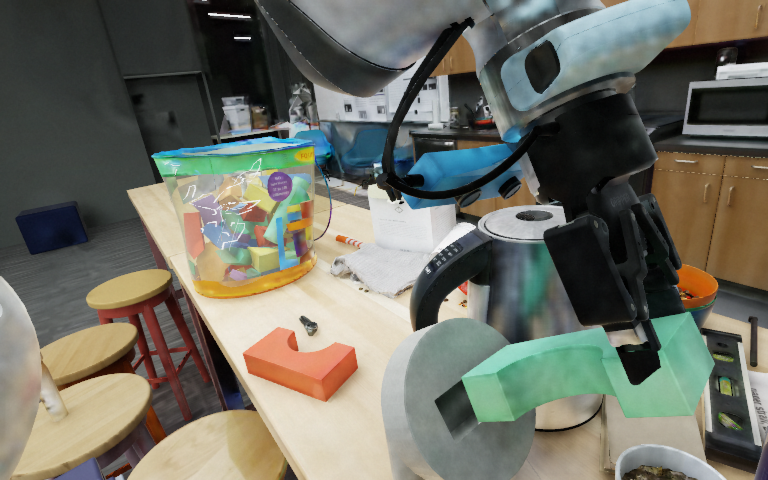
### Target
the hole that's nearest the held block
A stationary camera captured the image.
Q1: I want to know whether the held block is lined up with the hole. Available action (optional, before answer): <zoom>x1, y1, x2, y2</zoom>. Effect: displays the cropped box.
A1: <zoom>360, 80, 760, 480</zoom>
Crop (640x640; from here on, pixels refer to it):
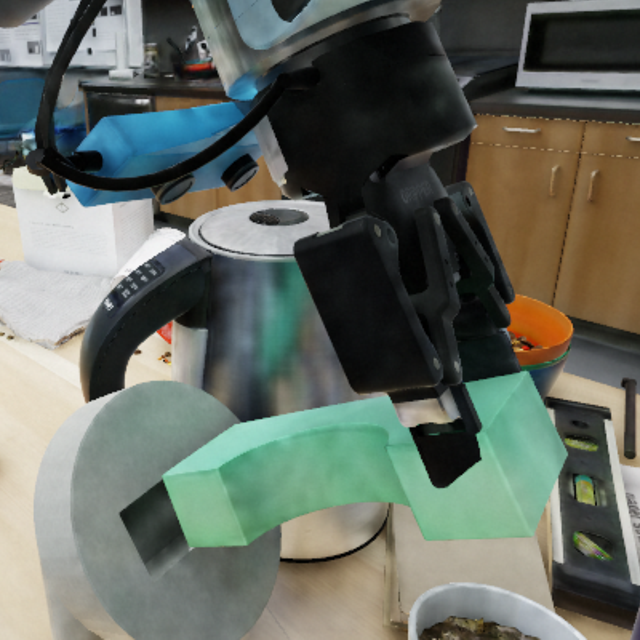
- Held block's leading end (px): [212, 481]
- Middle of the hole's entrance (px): [183, 508]
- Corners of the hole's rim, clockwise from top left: [117, 512], [210, 442], [243, 504], [153, 583]
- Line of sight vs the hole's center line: 38.1°
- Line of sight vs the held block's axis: 51.9°
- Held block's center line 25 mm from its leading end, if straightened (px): [245, 476]
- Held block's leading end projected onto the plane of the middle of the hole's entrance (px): [199, 483]
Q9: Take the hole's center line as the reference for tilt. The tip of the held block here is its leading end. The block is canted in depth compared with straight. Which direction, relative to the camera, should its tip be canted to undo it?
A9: Away from the camera
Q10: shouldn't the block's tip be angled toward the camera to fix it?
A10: no
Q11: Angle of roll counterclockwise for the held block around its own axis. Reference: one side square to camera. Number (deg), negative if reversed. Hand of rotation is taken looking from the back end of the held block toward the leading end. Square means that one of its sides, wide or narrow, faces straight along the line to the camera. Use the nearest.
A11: 18.7
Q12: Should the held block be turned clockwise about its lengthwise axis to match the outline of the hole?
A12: No
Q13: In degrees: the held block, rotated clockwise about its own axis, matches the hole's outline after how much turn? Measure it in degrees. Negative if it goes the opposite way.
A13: -4.9
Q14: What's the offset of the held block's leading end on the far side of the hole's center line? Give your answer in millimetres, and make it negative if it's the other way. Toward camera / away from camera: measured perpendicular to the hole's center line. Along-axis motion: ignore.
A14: 14
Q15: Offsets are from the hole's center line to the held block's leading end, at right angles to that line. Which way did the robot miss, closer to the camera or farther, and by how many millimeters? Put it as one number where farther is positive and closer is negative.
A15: +14 mm
